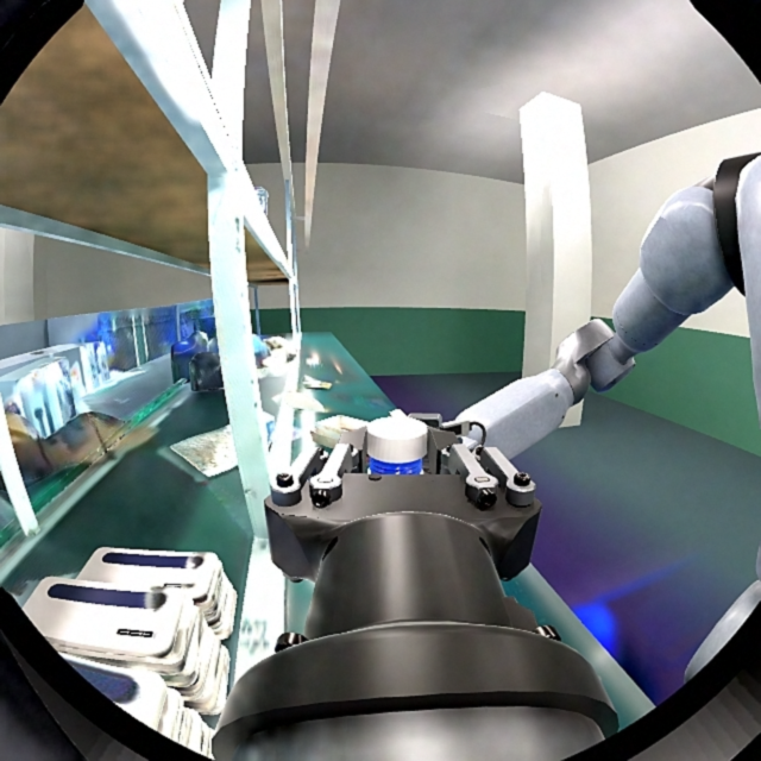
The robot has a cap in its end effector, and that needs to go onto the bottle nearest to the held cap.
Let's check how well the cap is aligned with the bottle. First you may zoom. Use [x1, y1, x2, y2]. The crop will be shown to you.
[330, 410, 450, 530]
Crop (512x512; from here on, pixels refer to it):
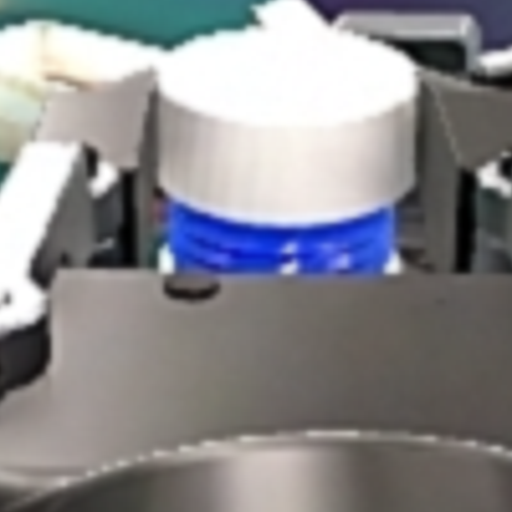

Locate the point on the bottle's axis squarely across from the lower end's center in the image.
[282, 165]

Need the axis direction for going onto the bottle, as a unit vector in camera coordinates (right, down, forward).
[-0.01, 0.98, 0.20]

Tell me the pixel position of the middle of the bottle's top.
[281, 185]

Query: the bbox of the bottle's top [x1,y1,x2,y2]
[174, 146, 389, 227]

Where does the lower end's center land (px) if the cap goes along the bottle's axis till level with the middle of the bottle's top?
[284, 189]

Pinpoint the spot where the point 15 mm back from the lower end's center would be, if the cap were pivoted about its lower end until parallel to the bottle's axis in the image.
[286, 68]

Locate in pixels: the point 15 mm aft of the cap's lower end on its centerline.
[286, 69]

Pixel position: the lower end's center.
[284, 169]
